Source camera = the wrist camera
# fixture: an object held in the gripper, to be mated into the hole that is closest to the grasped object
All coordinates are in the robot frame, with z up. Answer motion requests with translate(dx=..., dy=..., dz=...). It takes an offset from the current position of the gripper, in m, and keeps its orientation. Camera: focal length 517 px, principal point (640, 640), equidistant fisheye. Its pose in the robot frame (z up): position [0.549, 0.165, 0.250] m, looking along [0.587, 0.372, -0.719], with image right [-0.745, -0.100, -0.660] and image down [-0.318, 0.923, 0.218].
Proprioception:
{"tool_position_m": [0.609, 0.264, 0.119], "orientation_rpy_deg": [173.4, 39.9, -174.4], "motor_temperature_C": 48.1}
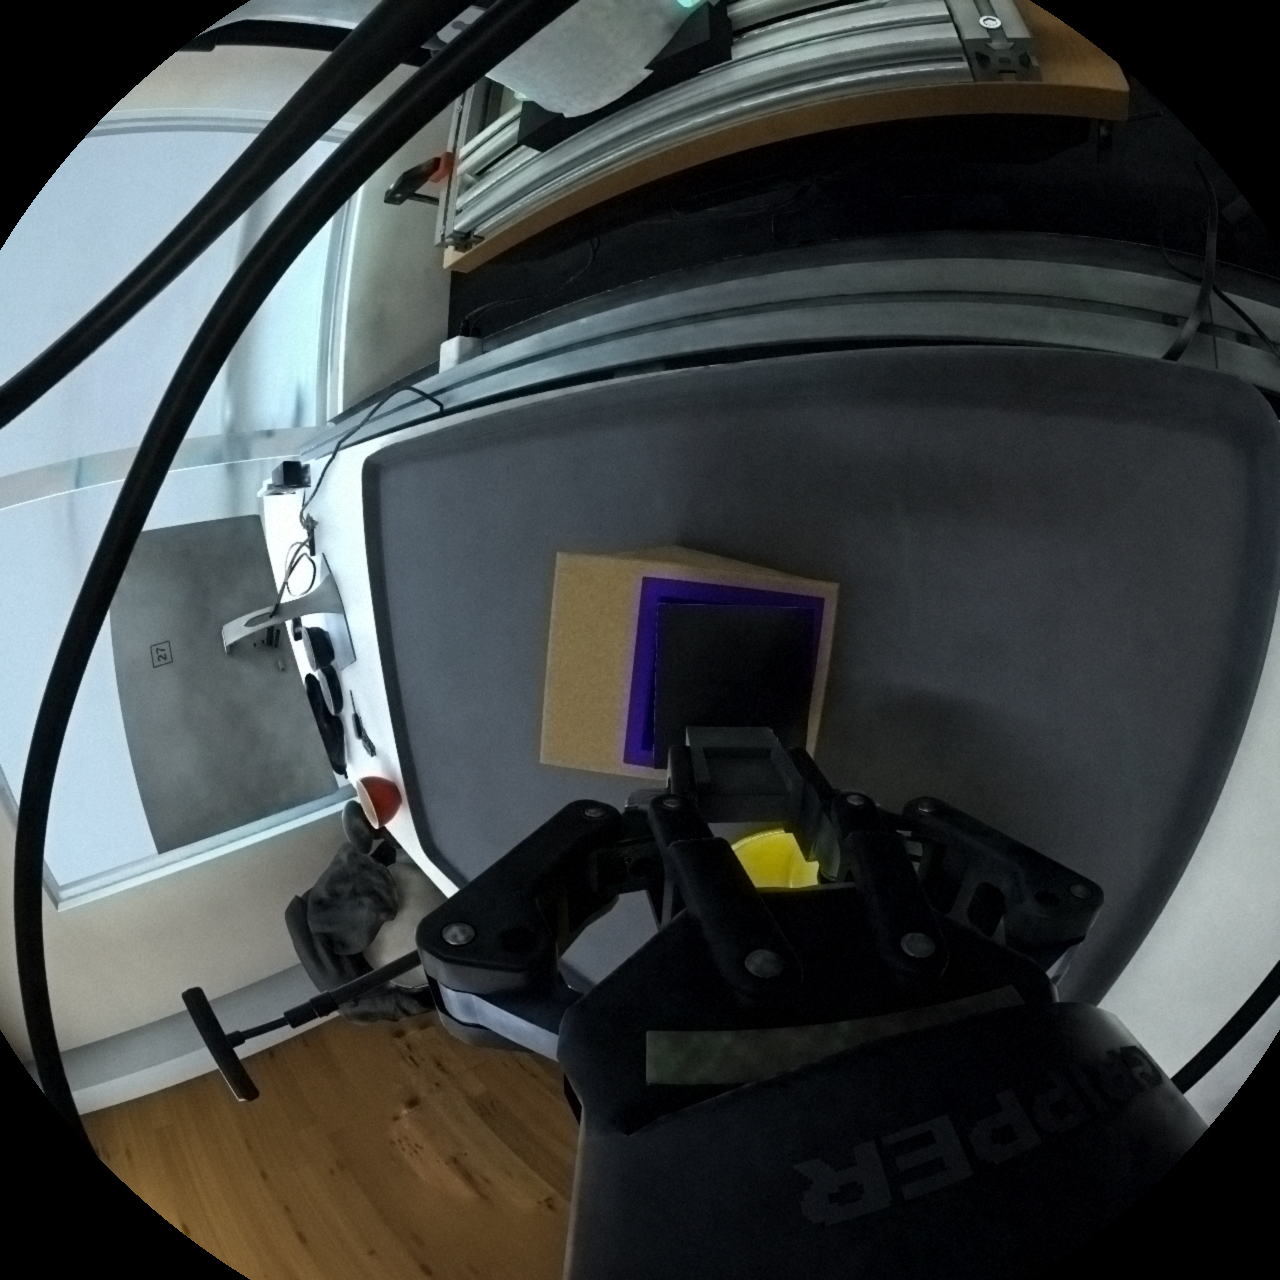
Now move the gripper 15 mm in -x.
translate(dx=-0.015, dy=0.000, dz=0.000)
